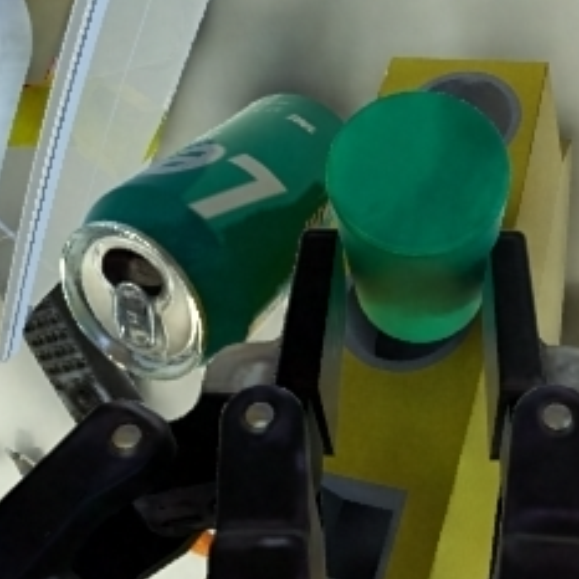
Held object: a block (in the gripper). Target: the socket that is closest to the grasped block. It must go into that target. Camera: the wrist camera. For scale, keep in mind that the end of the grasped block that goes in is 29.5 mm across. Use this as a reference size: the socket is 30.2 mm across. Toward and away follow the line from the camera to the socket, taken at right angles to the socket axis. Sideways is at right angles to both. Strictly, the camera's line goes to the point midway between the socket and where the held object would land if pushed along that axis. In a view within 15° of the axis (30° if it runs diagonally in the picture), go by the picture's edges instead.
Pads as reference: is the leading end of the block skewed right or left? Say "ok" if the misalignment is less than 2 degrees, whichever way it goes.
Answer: ok
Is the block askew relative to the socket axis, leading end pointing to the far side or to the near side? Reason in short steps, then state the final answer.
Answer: Leading end at x=420, y=281
50 mm back along its center line: x=417, y=191
If it were straight, that would be at x=358, y=151
The difference has a component of 55.6 px to the near side
At about 4.53 px/mm, that's 55.6 / 4.53 = 12.3 mm
Its back end leans asin(12.3 / 50) = 14° that way, so its leading end points to the far side
=> far side
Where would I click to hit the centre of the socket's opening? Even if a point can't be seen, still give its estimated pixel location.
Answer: x=405, y=303
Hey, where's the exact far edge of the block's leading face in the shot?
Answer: x=394, y=226
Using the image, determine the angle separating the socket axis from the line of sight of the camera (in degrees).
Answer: 29
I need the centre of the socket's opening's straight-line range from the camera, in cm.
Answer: 18.6 cm
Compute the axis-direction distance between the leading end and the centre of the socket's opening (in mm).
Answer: 9.6
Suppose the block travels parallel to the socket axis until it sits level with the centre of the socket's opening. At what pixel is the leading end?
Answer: x=429, y=299
